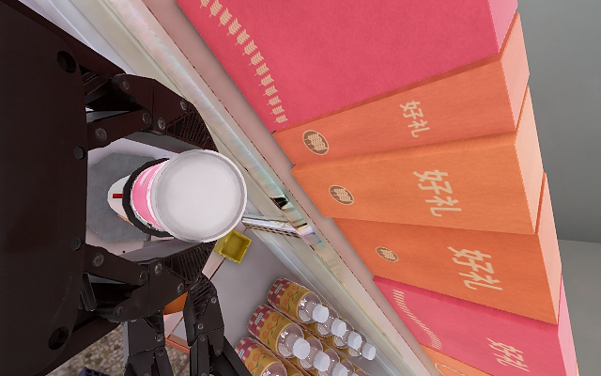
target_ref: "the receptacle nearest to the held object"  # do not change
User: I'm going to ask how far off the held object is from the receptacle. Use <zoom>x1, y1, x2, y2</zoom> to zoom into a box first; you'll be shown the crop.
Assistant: <zoom>90, 110, 240, 260</zoom>
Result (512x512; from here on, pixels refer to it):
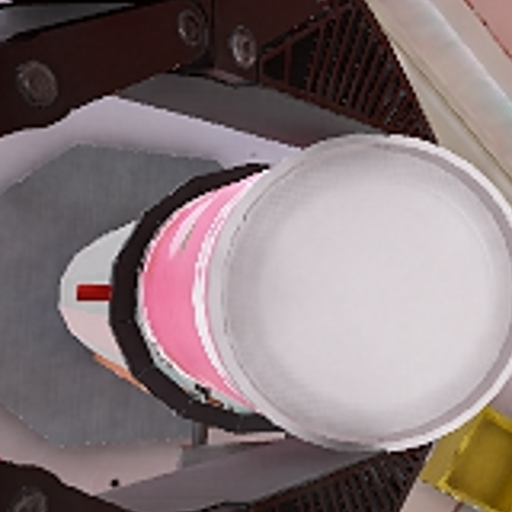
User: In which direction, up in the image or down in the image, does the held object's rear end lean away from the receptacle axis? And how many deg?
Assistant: 0 degrees
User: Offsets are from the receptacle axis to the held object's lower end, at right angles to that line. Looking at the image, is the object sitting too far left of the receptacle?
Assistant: Yes
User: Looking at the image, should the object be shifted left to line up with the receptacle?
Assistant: No
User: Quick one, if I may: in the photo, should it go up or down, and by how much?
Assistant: Down, 2.6 mm
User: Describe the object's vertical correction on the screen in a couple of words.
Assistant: Move it down
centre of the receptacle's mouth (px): (273, 298)
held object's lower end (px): (263, 289)
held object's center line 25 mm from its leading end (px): (285, 290)
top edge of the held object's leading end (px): (265, 183)
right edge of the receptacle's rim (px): (388, 298)
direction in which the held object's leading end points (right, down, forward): [-0.63, 0.02, 0.77]
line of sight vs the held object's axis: 12 degrees
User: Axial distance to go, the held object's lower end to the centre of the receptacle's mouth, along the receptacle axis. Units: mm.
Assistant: Unclear from nearly end-on: about 0 to 24 mm. A look from the side would help.
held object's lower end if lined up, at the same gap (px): (274, 298)
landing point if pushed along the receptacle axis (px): (263, 289)
